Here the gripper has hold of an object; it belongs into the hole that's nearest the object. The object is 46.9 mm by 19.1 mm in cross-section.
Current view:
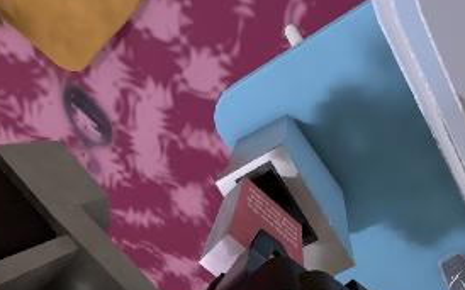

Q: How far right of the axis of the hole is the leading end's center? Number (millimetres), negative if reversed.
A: -8.1

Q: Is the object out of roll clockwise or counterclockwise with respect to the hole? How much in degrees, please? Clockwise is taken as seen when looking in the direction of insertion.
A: counterclockwise, 15 degrees

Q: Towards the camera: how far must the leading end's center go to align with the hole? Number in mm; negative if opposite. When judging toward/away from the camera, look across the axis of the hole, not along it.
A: -0.3

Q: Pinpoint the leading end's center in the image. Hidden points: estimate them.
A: (263, 211)

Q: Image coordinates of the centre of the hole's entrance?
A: (277, 210)

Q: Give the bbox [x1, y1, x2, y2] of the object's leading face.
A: [224, 175, 301, 245]

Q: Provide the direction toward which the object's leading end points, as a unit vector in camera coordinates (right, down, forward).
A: [0.03, -0.31, 0.95]

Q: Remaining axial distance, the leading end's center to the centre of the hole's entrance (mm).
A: Hard to tell from this far: about 0 to 22 mm. A closer look would settle it.

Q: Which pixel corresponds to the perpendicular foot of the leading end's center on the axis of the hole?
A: (275, 215)

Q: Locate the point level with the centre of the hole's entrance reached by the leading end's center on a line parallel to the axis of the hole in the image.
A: (264, 206)

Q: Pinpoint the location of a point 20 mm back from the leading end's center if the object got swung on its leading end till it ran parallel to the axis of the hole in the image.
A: (258, 224)
